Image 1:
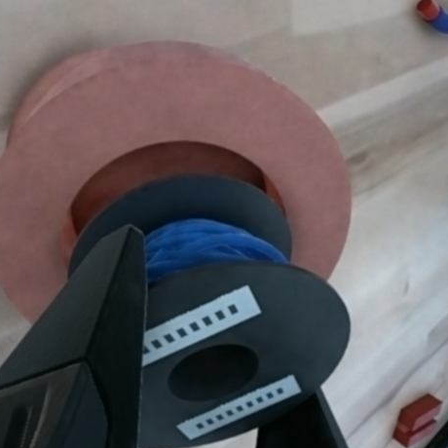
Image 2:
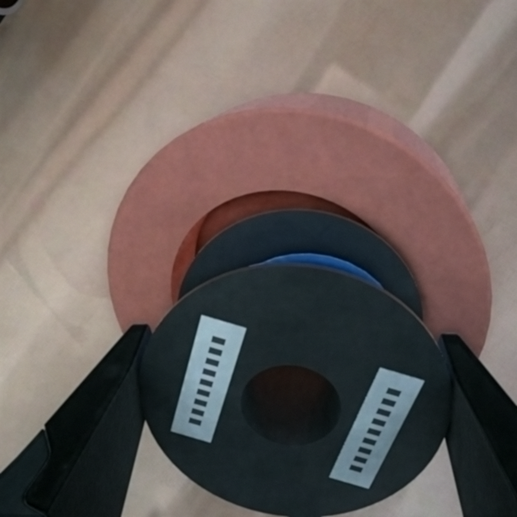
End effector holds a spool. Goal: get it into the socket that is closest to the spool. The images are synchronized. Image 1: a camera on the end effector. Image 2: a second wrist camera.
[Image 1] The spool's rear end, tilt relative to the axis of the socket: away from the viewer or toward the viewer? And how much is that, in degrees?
6° away
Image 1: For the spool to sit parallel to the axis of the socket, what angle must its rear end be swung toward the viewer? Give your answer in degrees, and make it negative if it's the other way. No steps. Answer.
6
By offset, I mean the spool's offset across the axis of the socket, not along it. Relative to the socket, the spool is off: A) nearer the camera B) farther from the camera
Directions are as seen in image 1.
B
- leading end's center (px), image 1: (184, 270)
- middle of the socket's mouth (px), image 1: (178, 247)
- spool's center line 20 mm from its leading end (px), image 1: (198, 320)
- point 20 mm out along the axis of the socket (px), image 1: (185, 289)
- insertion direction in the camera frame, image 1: [-0.13, -0.48, 0.87]
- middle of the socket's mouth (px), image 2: (283, 306)
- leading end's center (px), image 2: (296, 323)
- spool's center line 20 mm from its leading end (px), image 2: (293, 364)
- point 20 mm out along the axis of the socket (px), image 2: (269, 342)
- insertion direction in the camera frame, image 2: [0.23, -0.40, 0.89]
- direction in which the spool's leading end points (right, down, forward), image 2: [0.11, -0.41, 0.91]
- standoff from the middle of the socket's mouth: 5.3 mm
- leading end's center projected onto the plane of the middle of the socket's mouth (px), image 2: (299, 314)
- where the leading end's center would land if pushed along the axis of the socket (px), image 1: (182, 260)
